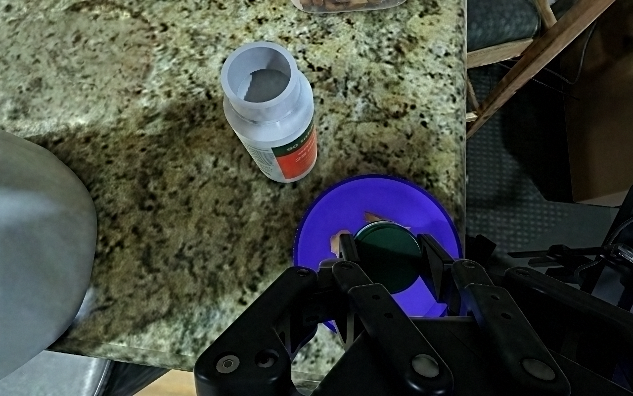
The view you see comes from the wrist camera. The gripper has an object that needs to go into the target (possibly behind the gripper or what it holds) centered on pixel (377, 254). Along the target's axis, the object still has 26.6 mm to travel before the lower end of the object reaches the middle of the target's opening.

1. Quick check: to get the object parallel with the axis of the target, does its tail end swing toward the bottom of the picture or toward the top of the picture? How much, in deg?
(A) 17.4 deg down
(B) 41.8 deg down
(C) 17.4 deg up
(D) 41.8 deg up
C
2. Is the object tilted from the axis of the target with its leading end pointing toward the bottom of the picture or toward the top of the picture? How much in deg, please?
17.4 deg up
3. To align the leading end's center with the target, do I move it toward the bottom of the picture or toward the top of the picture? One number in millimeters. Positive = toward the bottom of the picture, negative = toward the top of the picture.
0
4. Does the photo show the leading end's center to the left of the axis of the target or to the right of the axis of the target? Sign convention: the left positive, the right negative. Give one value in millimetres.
2
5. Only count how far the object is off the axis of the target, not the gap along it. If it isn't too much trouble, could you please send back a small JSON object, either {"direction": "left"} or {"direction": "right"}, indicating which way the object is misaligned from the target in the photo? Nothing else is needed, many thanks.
{"direction": "left"}
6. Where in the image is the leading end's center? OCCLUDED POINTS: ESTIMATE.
(382, 253)
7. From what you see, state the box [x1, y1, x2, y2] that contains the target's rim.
[297, 178, 459, 341]
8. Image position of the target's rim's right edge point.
(459, 254)
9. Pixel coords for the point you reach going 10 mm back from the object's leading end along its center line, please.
(386, 258)
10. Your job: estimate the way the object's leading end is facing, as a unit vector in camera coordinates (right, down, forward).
[0.02, -0.07, 1.00]
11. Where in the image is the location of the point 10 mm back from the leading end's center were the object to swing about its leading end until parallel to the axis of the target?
(385, 252)
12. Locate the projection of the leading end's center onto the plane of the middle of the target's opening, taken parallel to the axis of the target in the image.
(374, 255)
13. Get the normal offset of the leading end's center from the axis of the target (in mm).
2
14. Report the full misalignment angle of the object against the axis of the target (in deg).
17.4
